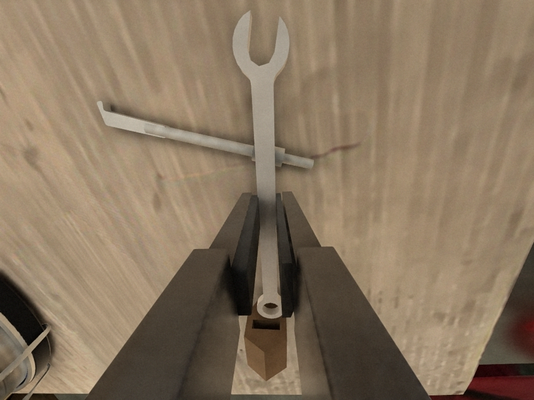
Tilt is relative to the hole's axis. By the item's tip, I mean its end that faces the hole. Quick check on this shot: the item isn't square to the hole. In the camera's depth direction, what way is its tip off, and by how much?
Toward the camera, 2°

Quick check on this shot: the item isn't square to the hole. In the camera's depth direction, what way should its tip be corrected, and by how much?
Away from the camera, 2°

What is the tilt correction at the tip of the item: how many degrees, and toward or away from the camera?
2° away from the camera

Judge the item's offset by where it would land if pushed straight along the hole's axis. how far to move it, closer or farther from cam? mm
farther, 1.9 mm

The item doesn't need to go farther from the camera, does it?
Yes, it does.

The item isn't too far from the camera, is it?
No, it isn't.

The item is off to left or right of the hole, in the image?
Right
